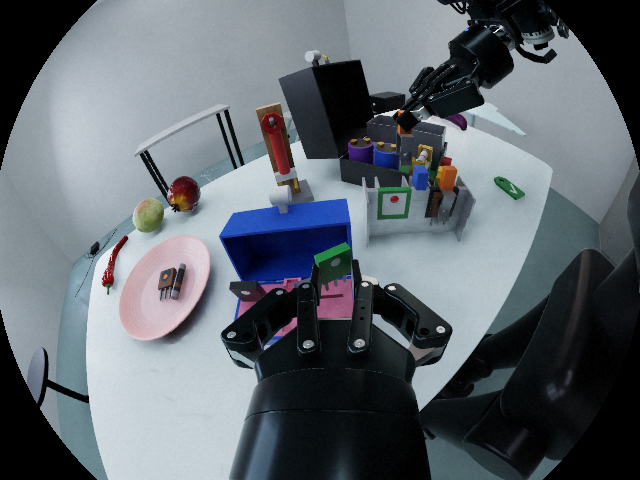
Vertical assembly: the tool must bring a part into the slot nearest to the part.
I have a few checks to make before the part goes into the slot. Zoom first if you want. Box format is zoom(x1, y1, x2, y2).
zoom(290, 230, 390, 330)
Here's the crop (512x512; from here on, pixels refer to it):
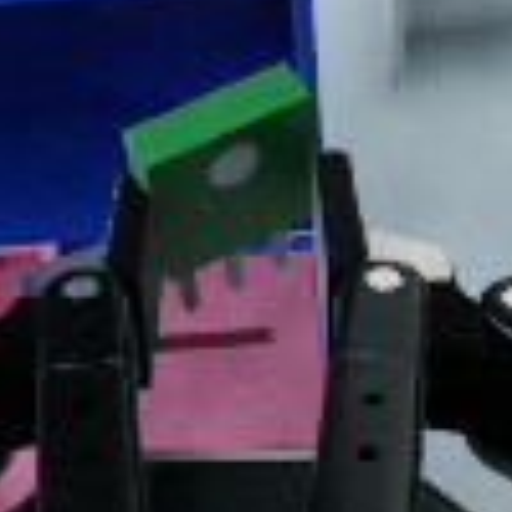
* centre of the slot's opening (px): (213, 339)
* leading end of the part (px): (236, 290)
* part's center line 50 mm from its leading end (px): (219, 128)
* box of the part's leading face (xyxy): [185, 263, 286, 316]
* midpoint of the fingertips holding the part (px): (236, 200)
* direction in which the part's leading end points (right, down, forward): [0.11, 0.69, 0.71]
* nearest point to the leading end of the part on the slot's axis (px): (205, 300)
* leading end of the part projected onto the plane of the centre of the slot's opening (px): (242, 329)
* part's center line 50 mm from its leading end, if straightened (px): (211, 133)
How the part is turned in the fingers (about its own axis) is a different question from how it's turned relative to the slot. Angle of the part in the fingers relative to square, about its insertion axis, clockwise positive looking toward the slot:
-27°
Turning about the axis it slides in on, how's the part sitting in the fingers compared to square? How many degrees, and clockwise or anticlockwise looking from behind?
27 degrees anticlockwise
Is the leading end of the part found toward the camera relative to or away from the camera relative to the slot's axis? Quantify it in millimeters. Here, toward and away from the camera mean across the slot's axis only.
away, 1.1 mm
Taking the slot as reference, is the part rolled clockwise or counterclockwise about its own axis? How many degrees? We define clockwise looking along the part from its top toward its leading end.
counterclockwise, 25 deg
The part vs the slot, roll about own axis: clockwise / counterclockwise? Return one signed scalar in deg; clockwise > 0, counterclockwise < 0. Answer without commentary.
-25
